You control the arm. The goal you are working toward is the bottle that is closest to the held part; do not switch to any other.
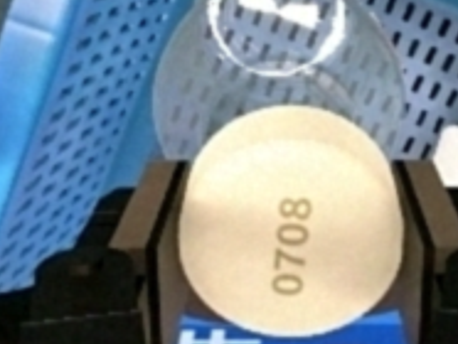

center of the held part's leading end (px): (291,197)
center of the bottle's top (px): (280,154)
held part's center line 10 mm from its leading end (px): (291,226)
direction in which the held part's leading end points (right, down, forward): [-0.01, -0.39, 0.92]
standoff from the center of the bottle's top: 21.8 mm
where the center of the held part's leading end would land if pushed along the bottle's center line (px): (289,156)
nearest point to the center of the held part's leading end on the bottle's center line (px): (280,194)
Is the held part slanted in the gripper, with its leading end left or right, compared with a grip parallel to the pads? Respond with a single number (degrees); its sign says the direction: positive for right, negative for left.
-0.3
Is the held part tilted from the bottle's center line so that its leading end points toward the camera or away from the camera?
toward
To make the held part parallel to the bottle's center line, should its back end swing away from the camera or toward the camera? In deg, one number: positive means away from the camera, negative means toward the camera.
-7.0
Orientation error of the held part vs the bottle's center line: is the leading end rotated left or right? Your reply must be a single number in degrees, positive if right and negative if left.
0.7
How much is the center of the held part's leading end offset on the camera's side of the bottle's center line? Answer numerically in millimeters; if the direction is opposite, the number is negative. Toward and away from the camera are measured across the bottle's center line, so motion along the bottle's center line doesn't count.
-0.4
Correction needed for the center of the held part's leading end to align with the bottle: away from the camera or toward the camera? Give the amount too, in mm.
toward, 0.4 mm
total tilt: 7.0°
